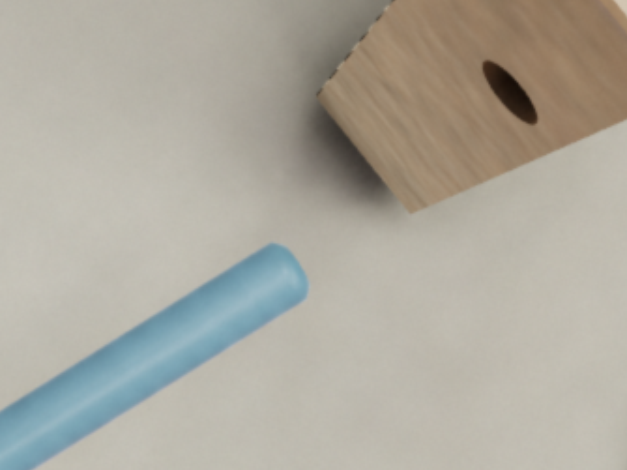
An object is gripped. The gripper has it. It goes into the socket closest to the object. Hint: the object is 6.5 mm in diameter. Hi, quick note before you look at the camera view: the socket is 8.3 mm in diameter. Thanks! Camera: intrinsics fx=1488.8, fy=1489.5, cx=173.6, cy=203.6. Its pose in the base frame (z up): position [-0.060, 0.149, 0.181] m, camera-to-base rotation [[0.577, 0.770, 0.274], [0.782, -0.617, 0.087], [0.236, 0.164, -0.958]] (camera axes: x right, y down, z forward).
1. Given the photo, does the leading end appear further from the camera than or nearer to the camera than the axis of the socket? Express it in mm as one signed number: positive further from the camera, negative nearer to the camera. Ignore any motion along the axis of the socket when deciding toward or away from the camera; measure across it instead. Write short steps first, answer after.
Leading end at (296, 265), socket at (509, 92)
Gap along the axis ≈ 29.3 mm
Pushed straight in, it lands at (527, 80)
Its miss has a component of 21.5 px nearer to the camera
Scale that way ≈ 3.14 px/mm
Offset = 21.5 / 3.14 = 6.8 mm
Final answer: -6.8
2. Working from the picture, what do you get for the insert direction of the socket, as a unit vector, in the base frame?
[0.00, 1.00, 0.00]
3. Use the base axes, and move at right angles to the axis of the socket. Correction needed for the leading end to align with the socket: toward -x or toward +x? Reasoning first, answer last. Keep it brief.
Move toward the bottom of the picture ≈ -0.2 mm, along [0.94, 0.00, 0.35]
Move further from the camera ≈ 6.8 mm, along [0.35, 0.00, -0.94]
x: -0.2 × 0.94 + 6.8 × 0.35 = 2.2 mm
Final answer: +x
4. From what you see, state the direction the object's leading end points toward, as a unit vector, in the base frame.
[0.11, 0.99, 0.03]
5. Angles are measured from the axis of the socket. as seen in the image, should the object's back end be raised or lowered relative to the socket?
it should be lowered.
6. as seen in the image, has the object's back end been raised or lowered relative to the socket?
it's been raised.
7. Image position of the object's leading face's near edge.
(300, 262)
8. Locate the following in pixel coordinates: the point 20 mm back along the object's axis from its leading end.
(120, 375)
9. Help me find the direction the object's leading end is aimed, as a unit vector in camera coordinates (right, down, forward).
[0.85, -0.52, 0.09]
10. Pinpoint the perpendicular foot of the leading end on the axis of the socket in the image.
(289, 269)
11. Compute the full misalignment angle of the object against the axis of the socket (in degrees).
7
